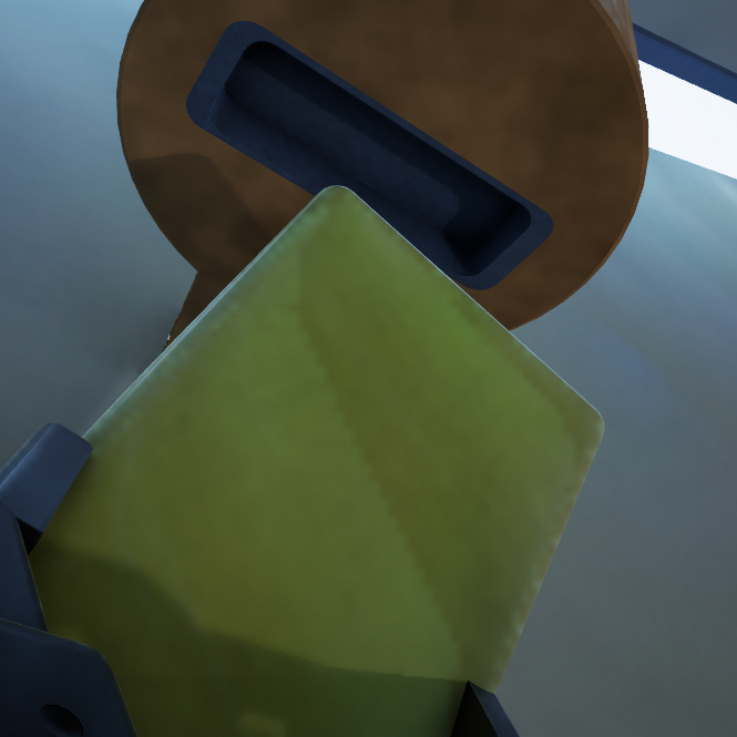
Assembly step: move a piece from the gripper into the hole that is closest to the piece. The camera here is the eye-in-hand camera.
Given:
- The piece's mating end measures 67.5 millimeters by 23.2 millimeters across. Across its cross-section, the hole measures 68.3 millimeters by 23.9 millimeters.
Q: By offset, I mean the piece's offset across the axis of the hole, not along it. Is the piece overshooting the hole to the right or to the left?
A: right
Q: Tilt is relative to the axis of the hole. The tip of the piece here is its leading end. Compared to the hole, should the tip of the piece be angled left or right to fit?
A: Left.
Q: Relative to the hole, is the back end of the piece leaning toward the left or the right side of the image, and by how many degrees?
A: Toward the left side, 20 degrees
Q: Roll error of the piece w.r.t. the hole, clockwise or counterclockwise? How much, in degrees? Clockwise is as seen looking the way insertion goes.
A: counterclockwise, 1 degree
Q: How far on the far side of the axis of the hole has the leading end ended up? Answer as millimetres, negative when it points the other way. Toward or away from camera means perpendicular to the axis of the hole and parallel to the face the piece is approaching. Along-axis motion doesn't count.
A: 10
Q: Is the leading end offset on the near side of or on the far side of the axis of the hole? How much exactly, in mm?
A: far side, 10 mm
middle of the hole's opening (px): [373, 169]
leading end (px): [448, 322]
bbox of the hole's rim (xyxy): [202, 31, 540, 282]
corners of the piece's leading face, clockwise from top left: [343, 174], [611, 415], [540, 451], [295, 235]
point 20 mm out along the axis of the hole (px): [359, 229]
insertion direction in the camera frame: [0.14, -0.69, 0.71]
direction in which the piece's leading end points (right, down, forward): [0.47, -0.61, 0.64]
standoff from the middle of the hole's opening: 30 mm
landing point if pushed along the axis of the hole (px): [459, 223]
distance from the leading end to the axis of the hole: 22 mm
